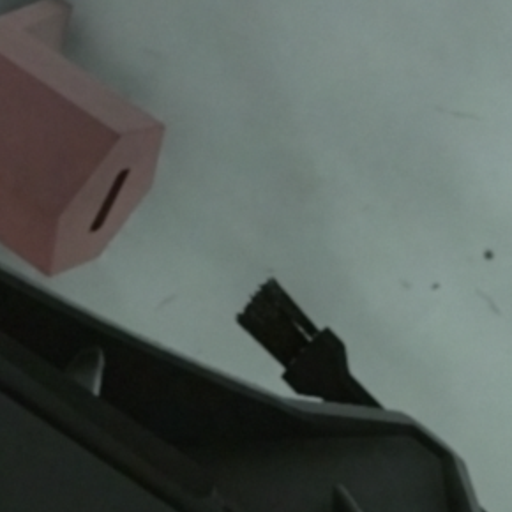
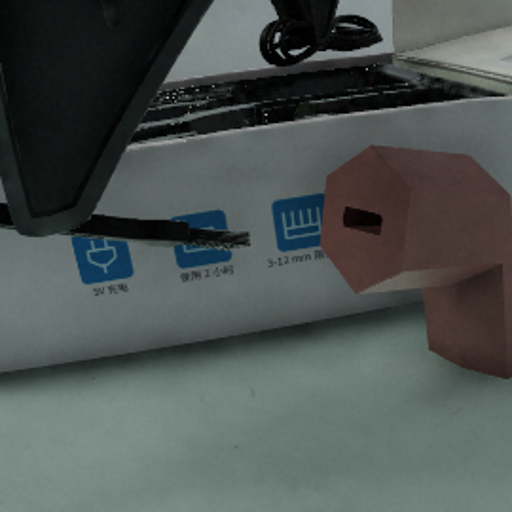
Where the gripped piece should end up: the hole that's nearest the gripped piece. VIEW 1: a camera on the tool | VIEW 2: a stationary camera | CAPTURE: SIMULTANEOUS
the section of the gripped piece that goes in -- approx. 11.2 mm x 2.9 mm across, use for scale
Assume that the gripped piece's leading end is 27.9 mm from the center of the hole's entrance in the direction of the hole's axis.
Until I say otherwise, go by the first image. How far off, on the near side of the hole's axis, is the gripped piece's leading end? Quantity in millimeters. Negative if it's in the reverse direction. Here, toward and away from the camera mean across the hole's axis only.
-4

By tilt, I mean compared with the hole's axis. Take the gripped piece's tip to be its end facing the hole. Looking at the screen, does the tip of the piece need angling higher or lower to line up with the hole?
Lower

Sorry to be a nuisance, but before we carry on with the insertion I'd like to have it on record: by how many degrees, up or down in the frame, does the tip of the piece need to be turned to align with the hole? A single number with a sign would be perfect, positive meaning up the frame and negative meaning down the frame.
-11°

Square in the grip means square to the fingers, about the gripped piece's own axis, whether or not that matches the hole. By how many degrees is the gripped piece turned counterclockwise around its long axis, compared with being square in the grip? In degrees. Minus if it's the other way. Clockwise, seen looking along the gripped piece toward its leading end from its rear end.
15

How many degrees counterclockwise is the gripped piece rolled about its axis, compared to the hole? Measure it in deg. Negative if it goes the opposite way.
15
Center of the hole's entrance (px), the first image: x=109, y=201
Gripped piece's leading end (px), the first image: x=250, y=295
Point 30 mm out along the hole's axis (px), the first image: x=255, y=302
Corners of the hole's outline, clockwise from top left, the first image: x=119, y=170, x=132, y=167, x=100, y=229, x=86, y=234
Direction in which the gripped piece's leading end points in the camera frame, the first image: [-0.69, -0.70, 0.21]
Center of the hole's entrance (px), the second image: x=361, y=220
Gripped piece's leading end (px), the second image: x=243, y=241
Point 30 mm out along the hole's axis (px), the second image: x=238, y=220
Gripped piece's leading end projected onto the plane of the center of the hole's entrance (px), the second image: x=355, y=238
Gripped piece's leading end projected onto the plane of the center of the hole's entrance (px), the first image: x=117, y=204
